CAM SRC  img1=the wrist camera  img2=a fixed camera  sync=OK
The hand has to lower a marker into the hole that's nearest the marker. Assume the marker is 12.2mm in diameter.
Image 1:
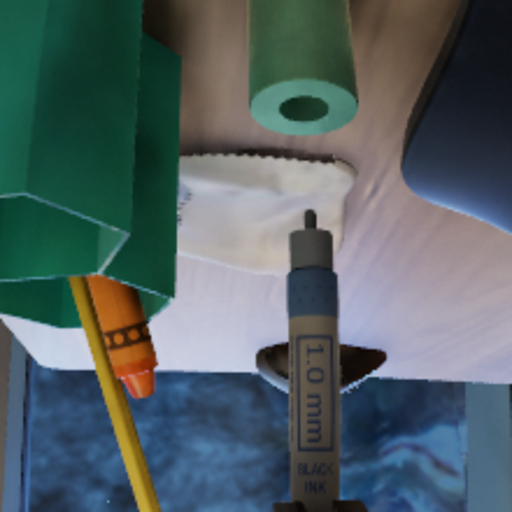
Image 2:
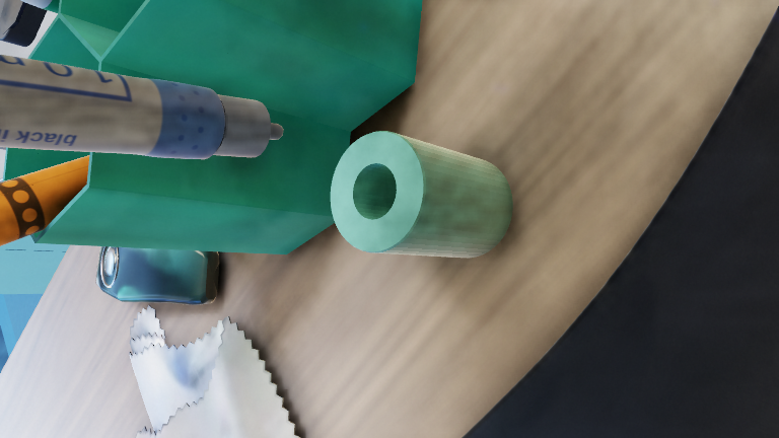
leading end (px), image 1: [309, 209]
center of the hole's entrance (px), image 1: [304, 109]
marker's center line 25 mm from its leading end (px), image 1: [312, 310]
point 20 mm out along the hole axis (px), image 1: [307, 174]
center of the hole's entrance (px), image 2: [374, 191]
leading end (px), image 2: [281, 132]
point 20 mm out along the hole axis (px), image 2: [313, 180]
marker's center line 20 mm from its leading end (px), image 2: [184, 121]
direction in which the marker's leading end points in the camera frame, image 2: [0.67, -0.02, 0.74]
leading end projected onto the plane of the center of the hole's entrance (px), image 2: [393, 159]
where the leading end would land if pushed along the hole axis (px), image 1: [304, 91]
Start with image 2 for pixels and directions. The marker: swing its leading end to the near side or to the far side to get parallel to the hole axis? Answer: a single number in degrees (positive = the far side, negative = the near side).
2
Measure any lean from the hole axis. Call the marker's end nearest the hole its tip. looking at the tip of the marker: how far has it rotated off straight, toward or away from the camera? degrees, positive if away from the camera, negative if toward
-2°
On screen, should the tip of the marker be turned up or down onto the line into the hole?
down
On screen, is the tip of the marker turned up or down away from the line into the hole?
up
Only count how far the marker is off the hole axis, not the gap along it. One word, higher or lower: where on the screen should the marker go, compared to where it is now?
lower
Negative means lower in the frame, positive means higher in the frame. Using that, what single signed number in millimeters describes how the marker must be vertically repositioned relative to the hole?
-8.1 mm
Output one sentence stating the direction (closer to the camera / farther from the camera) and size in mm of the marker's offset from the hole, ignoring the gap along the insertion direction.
The marker is 3.7 mm closer to the camera.
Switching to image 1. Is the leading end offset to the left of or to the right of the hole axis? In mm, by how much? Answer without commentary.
0.3 mm right
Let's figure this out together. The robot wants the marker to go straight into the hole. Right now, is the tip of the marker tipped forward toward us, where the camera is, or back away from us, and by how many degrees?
Forward toward us, 6 degrees.
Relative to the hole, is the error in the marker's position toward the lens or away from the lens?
Toward the lens
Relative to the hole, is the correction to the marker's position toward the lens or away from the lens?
Away from the lens
